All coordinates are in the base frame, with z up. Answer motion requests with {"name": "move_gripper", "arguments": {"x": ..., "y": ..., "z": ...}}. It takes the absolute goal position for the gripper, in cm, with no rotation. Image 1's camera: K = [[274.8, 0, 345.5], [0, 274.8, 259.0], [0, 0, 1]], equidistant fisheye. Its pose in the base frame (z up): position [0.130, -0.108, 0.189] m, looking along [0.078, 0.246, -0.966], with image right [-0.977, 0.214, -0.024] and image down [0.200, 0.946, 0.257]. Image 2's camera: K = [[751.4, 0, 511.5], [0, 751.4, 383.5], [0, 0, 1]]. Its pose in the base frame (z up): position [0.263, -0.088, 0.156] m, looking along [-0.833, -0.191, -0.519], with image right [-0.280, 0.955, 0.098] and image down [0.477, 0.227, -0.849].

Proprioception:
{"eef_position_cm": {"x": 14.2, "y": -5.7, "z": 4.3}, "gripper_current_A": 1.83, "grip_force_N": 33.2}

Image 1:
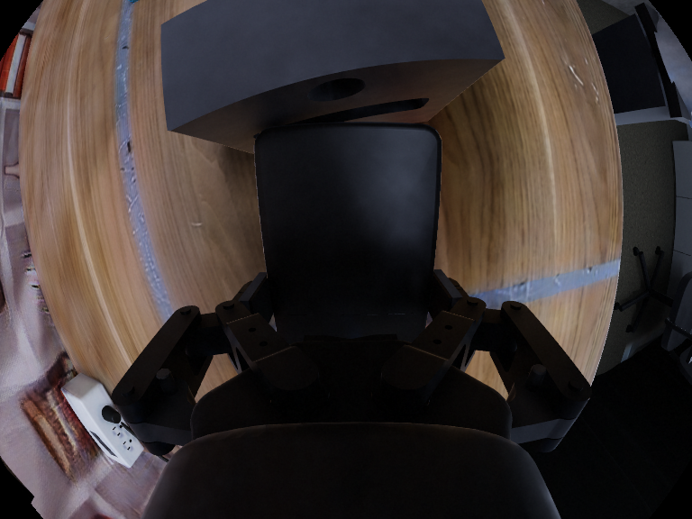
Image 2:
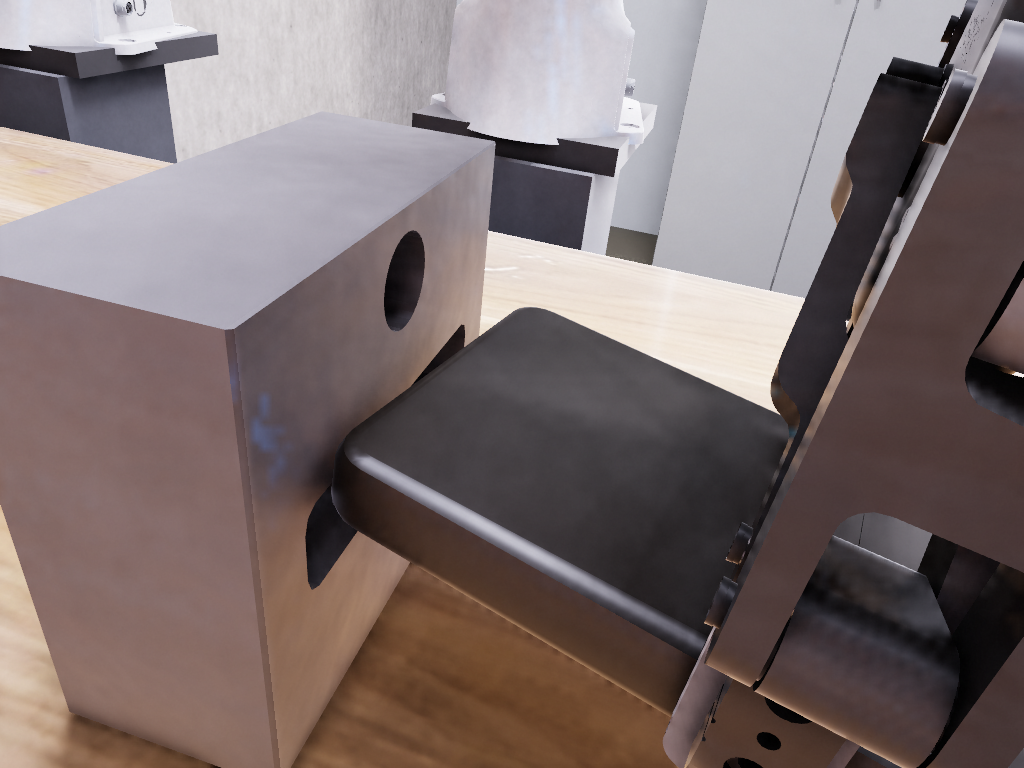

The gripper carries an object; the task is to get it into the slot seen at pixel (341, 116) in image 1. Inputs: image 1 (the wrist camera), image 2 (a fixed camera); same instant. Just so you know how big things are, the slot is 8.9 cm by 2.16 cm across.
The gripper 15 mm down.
{"name": "move_gripper", "arguments": {"x": 14.2, "y": -5.7, "z": 2.8}}
